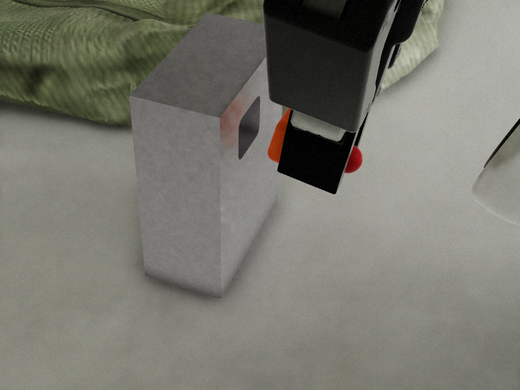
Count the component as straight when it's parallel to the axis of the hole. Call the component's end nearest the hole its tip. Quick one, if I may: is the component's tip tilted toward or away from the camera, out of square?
Toward

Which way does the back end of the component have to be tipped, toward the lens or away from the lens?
Toward the lens

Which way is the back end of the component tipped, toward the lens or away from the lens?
Away from the lens

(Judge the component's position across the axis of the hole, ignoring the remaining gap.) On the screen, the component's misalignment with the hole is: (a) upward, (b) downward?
(a) upward

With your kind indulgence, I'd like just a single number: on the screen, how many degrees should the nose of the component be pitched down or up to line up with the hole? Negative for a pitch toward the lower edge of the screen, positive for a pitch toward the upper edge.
-10°
